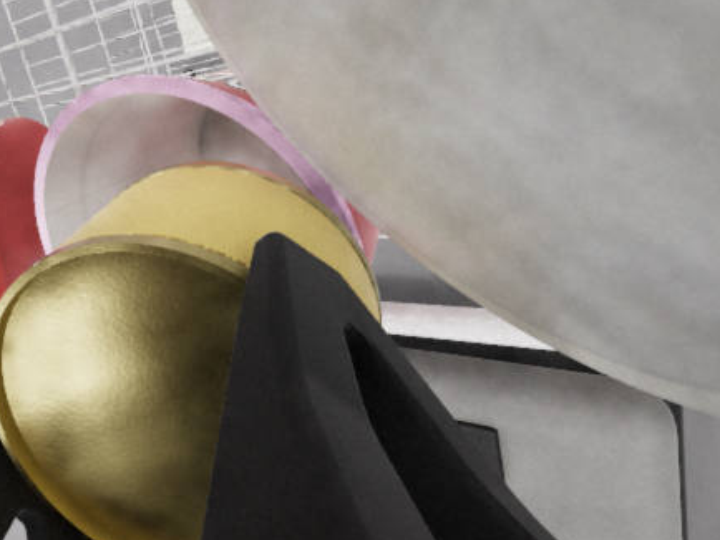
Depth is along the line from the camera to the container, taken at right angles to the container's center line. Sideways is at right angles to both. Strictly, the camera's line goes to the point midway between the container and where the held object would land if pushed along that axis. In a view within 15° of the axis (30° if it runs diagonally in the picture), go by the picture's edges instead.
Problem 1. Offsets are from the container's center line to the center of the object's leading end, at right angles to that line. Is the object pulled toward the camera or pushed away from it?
pulled

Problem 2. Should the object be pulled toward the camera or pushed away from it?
pushed

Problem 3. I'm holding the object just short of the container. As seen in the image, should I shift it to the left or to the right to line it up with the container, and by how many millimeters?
To the left, 13.9 mm

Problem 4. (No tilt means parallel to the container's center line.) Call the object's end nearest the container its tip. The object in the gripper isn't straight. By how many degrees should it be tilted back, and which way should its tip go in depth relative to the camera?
14°, tip toward the camera

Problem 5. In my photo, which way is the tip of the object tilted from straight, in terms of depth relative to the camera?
Away from the camera

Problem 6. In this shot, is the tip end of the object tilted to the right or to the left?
It's tilted to the left.
